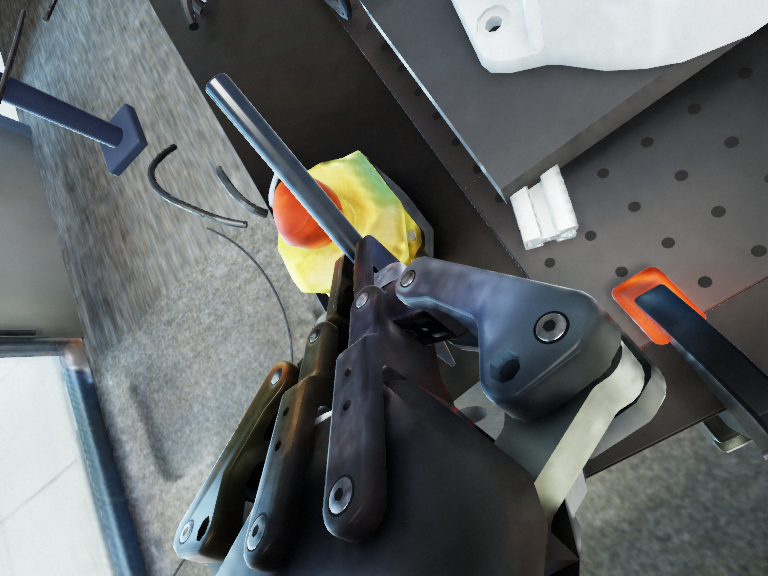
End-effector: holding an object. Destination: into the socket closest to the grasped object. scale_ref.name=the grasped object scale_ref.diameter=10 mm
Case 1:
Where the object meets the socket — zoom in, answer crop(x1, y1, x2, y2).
crop(370, 310, 520, 460)
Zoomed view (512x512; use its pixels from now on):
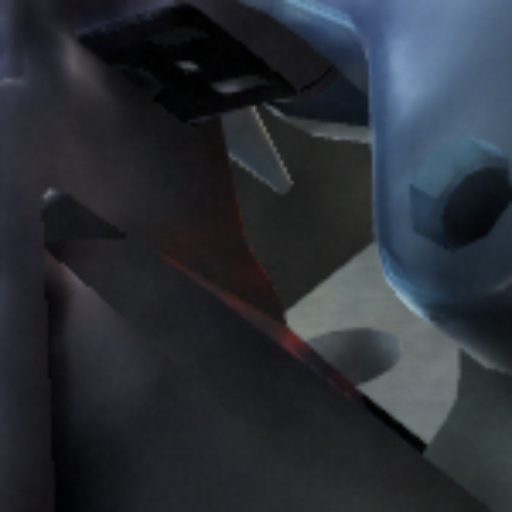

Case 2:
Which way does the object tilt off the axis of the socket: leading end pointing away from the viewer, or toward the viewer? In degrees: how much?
Away, 7 degrees

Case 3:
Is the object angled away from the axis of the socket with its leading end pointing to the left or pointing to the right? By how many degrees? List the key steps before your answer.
Leading end at (286, 188)
10 mm back along its center line: (237, 129)
If it were straight, that would be at (266, 112)
The difference has a component of 32.1 px to the left
At about 8.14 px/mm, that's 32.1 / 8.14 = 3.9 mm
Its tail end leans asin(3.9 / 10) = 23° that way, so its leading end points to the right
=> Right, 23 degrees

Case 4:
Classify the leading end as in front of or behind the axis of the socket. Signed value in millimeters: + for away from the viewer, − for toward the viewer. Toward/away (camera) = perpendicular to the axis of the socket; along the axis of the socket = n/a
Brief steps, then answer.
Leading end at (286, 188), socket at (339, 358)
Gap along the axis ≈ 20.4 mm
Pushed straight in, it lands at (327, 340)
Its miss has a component of 20.6 px away from the viewer
Scale that way ≈ 3.67 px/mm
Offset = 20.6 / 3.67 = 5.6 mm
=> 5.6
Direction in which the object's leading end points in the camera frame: [0.64, 0.75, 0.16]
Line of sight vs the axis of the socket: 64 degrees
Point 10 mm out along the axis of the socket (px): (318, 282)
